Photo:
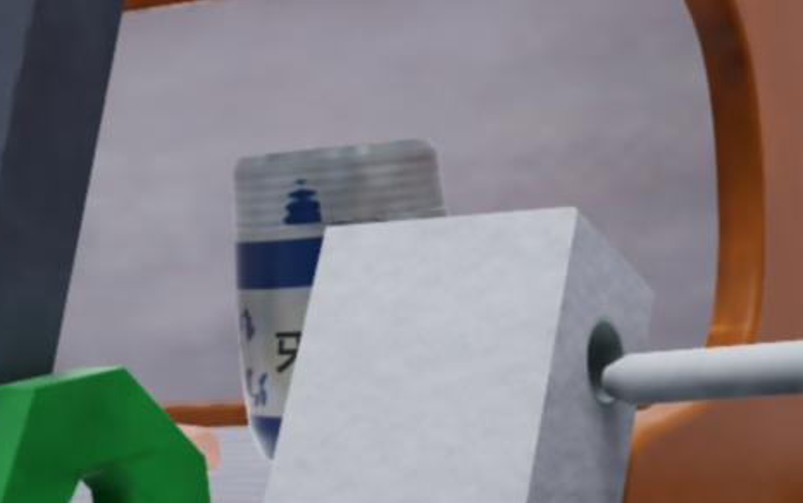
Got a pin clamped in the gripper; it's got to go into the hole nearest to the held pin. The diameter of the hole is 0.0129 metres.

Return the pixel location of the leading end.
(606, 381)
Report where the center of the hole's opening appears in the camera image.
(605, 361)
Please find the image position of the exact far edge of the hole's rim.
(623, 361)
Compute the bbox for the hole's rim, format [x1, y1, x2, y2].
[587, 321, 623, 402]
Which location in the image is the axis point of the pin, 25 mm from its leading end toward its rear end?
(762, 370)
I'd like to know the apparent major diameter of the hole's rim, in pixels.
81 px
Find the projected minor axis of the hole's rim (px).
36 px
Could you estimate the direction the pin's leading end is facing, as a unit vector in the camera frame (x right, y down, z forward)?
[-0.90, 0.09, 0.44]
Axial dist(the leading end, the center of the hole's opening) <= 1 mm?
Yes
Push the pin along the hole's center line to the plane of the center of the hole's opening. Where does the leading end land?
(602, 381)
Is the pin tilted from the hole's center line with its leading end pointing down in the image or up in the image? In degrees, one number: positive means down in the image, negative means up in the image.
3
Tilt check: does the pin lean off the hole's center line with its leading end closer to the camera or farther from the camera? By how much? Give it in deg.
Closer, 7°
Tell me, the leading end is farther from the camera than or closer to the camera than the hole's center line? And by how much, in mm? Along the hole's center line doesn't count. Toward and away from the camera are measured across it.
Closer, 1.2 mm
